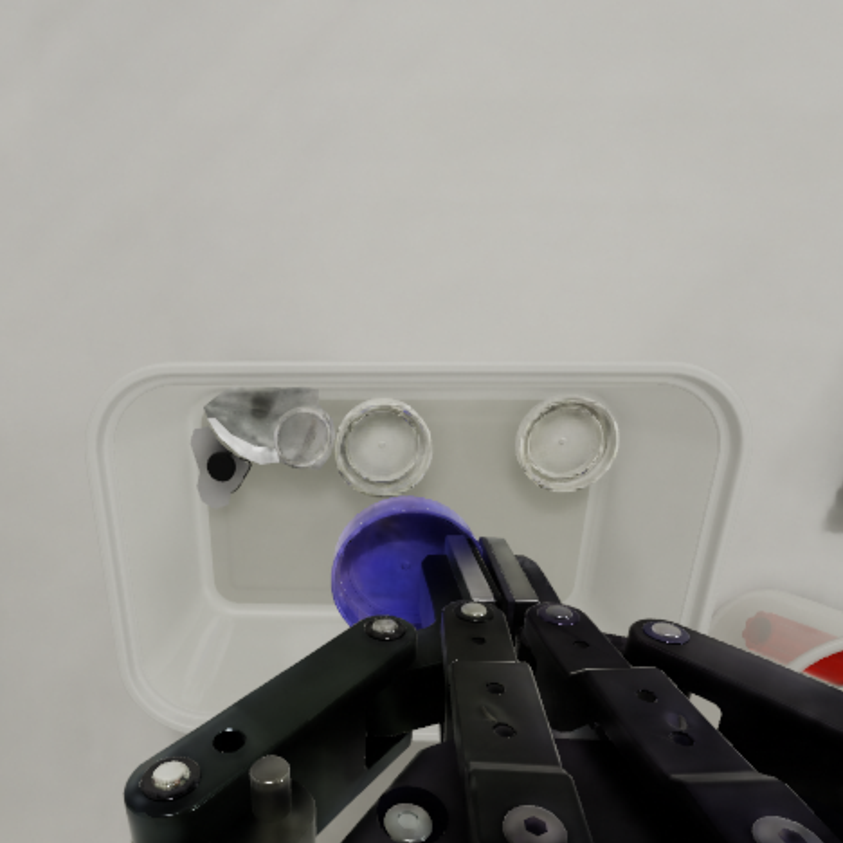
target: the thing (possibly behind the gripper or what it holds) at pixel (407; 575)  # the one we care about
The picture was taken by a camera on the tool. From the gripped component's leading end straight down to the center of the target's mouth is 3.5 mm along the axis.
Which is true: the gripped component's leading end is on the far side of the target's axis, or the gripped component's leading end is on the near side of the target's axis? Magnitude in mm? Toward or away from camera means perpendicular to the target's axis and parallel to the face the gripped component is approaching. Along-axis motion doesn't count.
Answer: 5.3 mm to the near side

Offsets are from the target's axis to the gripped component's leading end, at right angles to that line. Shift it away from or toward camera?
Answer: Away
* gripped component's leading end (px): (405, 563)
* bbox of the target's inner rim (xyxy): [83, 374, 761, 738]
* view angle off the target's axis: 27 deg
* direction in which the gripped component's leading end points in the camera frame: [0.03, -0.37, 0.93]
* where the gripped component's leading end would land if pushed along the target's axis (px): (404, 558)
